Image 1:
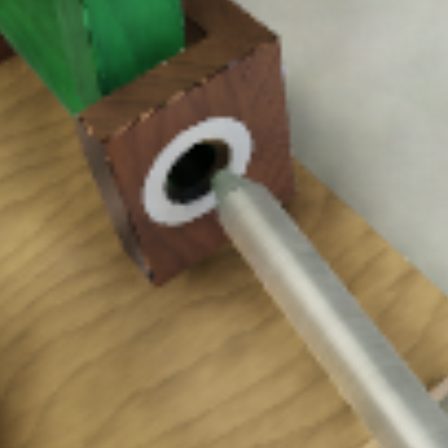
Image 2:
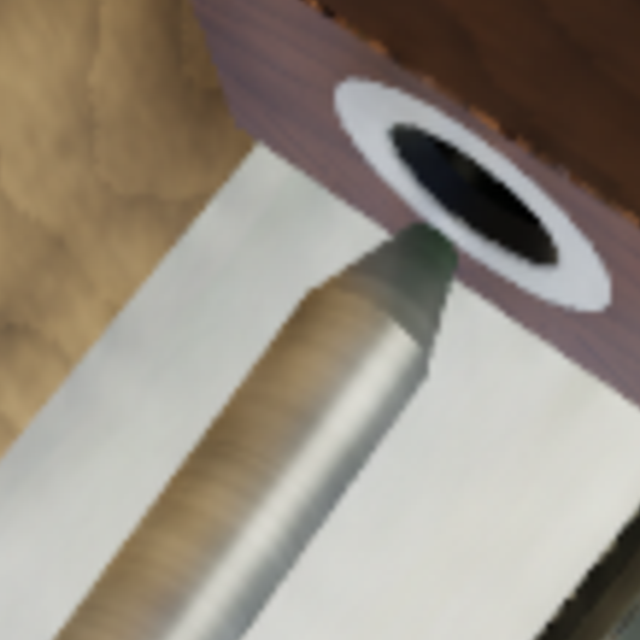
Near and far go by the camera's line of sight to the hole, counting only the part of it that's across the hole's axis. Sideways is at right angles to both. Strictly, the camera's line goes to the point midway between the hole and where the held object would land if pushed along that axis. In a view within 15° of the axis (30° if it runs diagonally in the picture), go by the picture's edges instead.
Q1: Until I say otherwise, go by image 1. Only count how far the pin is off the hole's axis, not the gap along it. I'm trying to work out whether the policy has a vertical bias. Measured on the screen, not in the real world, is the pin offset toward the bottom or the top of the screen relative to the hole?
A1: Top

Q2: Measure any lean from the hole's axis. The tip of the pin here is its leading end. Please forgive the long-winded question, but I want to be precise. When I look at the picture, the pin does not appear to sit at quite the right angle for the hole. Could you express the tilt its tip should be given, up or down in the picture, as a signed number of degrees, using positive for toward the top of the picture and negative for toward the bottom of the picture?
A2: -6°

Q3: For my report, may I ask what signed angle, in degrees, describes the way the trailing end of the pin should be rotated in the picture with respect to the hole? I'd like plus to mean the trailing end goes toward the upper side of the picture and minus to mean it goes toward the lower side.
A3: +6°

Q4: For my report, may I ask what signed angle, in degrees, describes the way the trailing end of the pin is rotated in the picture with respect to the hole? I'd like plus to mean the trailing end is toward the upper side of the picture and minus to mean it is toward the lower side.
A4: -6°

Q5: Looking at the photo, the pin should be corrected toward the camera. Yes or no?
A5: Yes

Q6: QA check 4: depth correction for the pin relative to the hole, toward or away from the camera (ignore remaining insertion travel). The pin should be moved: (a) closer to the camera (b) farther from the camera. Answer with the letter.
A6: a

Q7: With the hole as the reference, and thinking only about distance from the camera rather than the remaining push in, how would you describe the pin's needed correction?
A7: Closer to the camera

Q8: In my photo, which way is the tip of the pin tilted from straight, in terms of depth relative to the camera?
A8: Away from the camera

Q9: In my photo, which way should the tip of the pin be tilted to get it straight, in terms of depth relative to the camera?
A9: Toward the camera
